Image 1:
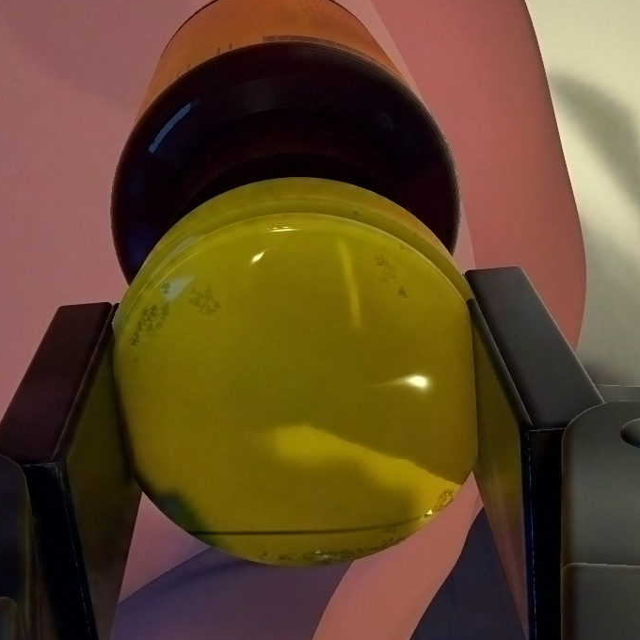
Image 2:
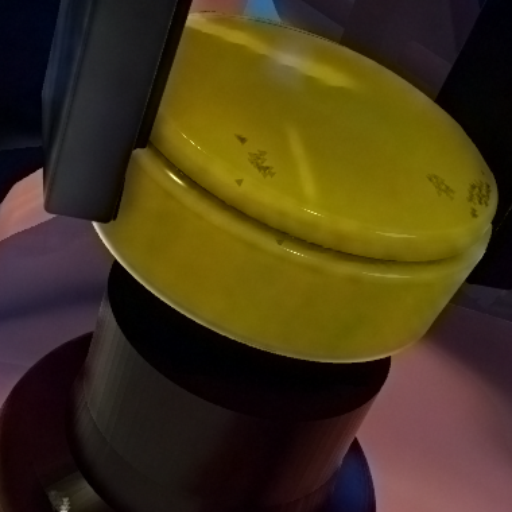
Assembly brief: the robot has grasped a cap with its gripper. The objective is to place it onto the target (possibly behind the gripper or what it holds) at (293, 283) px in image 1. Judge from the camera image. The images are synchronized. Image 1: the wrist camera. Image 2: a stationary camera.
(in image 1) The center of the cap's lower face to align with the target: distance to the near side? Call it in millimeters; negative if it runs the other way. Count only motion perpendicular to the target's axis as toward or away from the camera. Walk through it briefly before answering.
Image 1: leading end at [298, 349], target at [293, 283]
Image 2: leading end at [268, 225], target at [253, 310]
Let g be the gap along the axis, d the offset away from image 1's camera, and s the offset to the right in image 1
s ≈ -0.4 mm
In image 1 it looks 7.5 mm out along the axis: 0.35 g + 0.94 d = 7.5
In image 2 it looks 9.0 mm out along the axis: 0.8 g + 0.54 d - 0.27 s = 9.0
Solving: g = 7.7 mm, d = 5.1 mm
Final answer: 5.1
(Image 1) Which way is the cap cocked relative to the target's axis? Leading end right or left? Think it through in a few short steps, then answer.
Leading end at [298, 349]
10 mm back along its center line: [298, 386]
If it were straight, that would be at [303, 388]
The difference has a component of 5.0 px left
At about 9.55 px/mm, that's 5.0 / 9.55 = 0.5 mm
Its tail end leans asin(0.5 / 10) = 3° that way, so its leading end points right
Final answer: Right
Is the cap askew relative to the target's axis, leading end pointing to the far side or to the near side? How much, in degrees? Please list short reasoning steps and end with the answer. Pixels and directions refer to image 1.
If it were straight, the cap would be seen about 24° from end-on
It's seen about 23° from end-on
Its tail end leans 24 - 23 = 1° to the near side, so its leading end points to the far side
Final answer: Far side, 1°
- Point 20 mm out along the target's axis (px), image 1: [302, 352]
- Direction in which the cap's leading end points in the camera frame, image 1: [0.06, -0.33, 0.94]
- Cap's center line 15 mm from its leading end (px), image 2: [323, 106]
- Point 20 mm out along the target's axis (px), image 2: [316, 152]
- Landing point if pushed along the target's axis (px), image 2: [247, 280]
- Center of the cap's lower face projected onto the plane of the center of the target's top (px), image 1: [295, 323]
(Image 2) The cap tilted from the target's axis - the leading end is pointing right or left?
Left
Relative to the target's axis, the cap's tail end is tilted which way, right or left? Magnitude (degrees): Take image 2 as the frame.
Right, 3°
